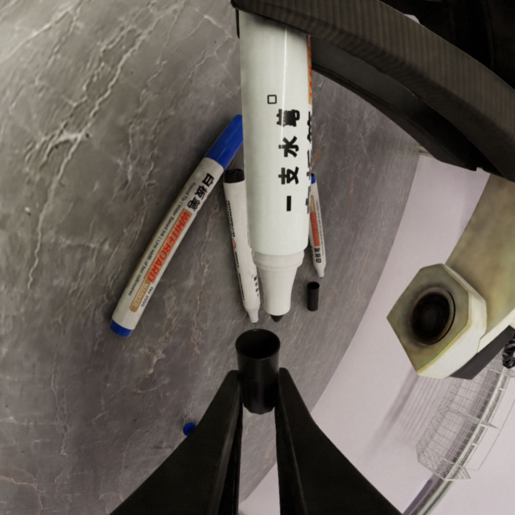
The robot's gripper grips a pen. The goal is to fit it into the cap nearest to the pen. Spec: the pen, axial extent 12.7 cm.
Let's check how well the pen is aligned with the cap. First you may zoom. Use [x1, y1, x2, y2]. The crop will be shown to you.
[190, 180, 410, 400]
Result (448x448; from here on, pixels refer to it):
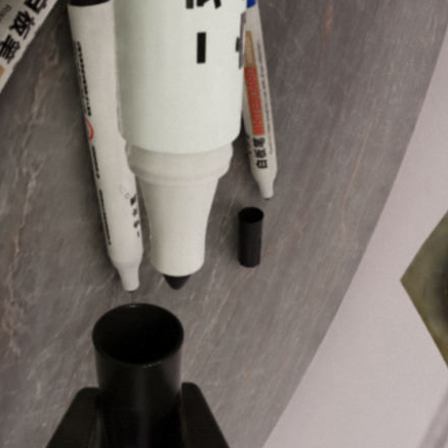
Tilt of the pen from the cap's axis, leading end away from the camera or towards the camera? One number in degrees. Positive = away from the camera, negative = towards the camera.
2
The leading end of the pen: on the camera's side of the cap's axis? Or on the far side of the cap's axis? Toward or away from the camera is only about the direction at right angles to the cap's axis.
camera's side
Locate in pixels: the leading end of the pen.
(176, 288)
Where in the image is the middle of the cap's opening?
(138, 332)
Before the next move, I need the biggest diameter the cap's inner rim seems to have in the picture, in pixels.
80 px
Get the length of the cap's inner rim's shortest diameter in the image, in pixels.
55 px
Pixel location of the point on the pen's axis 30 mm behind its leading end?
(179, 73)
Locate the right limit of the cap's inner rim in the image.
(178, 332)
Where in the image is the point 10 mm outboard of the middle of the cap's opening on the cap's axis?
(136, 282)
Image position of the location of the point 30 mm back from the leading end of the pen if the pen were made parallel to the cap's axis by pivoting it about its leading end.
(179, 71)
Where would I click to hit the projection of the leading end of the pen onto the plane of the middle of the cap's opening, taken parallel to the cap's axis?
(175, 346)
